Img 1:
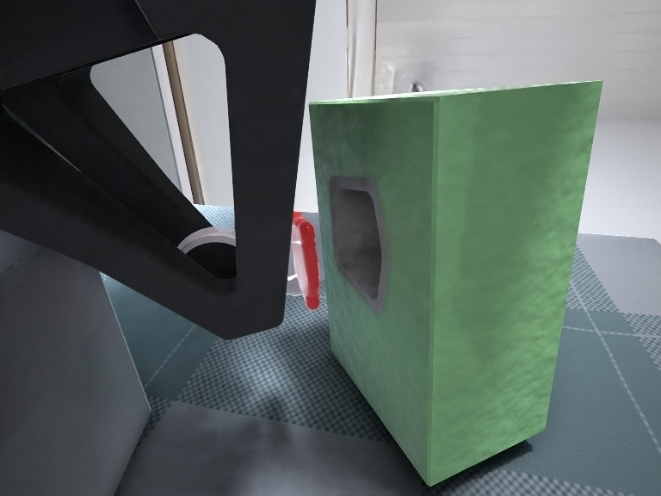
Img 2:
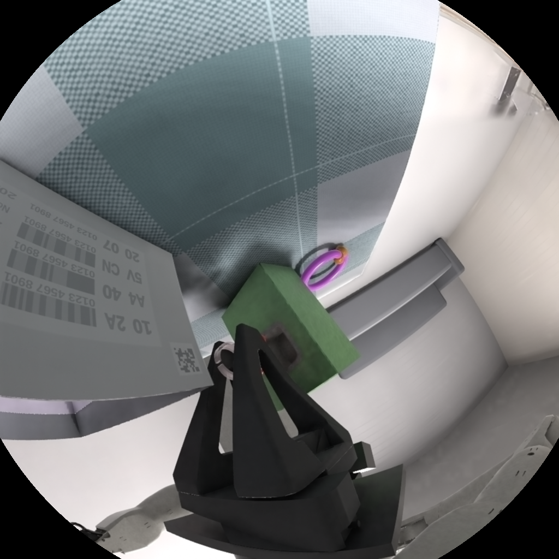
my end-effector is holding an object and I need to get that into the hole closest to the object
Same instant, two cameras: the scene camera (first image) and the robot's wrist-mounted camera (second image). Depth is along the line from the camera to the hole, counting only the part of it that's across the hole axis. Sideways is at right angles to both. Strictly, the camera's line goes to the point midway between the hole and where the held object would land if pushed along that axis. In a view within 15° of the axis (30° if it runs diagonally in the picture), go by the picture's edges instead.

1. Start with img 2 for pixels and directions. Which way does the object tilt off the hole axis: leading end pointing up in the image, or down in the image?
Down

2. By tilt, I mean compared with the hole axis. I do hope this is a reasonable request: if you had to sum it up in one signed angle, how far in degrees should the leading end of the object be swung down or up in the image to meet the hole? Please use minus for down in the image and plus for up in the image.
+2°

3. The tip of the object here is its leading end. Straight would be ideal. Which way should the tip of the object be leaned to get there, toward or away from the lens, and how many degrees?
Toward the lens, 7°

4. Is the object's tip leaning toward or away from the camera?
It's leaning away from the camera.

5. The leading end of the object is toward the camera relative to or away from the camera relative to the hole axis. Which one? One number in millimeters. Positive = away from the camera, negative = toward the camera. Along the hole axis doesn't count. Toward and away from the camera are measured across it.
1.7

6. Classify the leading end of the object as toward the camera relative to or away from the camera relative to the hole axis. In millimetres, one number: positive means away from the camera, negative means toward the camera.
1.7

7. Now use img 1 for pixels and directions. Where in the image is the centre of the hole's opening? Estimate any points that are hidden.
[356, 239]

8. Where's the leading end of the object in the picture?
[311, 256]

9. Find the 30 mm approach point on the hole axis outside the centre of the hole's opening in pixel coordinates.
[237, 266]

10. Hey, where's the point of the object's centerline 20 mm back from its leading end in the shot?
[226, 270]

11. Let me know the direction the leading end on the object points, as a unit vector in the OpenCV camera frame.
[0.96, -0.15, 0.22]

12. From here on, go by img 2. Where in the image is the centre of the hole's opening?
[276, 351]

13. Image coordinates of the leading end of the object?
[259, 354]

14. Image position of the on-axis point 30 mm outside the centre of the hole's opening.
[239, 361]

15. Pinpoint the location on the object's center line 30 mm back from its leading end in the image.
[221, 363]

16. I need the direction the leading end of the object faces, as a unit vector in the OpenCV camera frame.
[0.55, 0.13, 0.83]

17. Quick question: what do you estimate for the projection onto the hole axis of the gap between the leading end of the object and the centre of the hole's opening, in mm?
12.6 mm

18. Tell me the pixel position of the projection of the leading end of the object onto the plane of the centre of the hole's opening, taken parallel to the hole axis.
[274, 350]

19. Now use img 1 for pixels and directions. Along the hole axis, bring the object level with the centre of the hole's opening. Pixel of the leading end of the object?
[359, 245]
